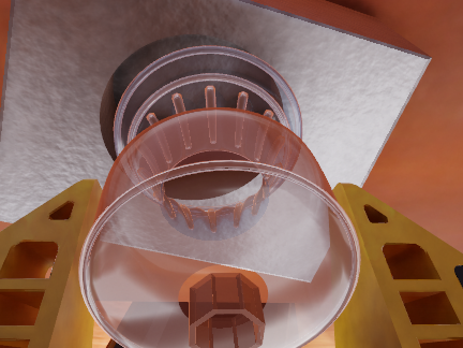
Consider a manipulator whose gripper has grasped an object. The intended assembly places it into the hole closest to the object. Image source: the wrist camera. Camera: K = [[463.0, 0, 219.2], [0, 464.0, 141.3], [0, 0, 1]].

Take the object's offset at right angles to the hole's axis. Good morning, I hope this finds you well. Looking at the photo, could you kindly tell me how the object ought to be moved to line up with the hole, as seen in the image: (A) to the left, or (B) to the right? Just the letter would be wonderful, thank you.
A
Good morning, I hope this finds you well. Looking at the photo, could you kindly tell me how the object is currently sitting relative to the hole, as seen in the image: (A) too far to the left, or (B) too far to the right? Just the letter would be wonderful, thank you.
B
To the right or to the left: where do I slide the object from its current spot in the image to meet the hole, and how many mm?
To the left, 6.1 mm
